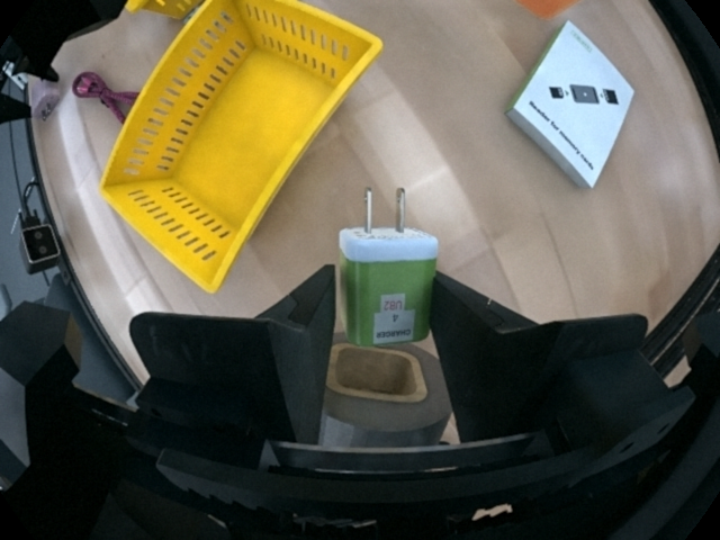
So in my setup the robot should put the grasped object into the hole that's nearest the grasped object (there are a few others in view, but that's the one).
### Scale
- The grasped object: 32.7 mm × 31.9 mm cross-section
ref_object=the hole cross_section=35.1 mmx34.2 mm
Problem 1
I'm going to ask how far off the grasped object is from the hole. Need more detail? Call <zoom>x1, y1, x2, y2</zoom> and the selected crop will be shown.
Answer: <zoom>190, 130, 550, 490</zoom>
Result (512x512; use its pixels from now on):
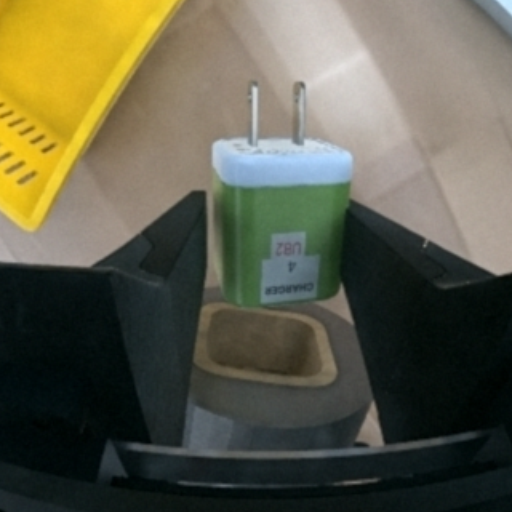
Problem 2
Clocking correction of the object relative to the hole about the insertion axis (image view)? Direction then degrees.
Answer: CW 13 deg
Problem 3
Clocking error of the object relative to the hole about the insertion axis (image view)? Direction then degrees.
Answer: CCW 13 deg
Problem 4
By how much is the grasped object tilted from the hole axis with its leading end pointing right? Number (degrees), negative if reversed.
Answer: +8
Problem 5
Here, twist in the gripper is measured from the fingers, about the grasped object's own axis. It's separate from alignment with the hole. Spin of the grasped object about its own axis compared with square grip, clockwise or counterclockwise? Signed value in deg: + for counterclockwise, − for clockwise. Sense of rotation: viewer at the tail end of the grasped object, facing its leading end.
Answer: +12
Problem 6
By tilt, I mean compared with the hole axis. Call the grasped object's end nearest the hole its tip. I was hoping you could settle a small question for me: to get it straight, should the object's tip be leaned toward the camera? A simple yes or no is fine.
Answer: Yes
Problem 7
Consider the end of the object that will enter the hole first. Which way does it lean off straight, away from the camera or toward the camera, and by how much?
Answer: Away from the camera, 4°
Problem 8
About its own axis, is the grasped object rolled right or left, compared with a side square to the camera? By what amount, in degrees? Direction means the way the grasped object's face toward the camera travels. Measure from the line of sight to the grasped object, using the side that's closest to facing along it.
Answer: 16 degrees right
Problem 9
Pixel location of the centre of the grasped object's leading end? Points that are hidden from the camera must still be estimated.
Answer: [274, 281]
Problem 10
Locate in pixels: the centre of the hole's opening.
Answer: [263, 340]
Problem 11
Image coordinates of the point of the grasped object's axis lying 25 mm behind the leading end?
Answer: [277, 198]
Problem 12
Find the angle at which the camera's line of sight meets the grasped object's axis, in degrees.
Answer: 62
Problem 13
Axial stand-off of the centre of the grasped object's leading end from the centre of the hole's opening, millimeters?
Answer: 20.6 mm
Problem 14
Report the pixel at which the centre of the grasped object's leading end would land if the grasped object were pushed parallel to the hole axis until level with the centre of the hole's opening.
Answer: [261, 340]
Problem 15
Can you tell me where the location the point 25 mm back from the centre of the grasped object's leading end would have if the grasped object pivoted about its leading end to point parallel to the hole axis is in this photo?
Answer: [291, 198]
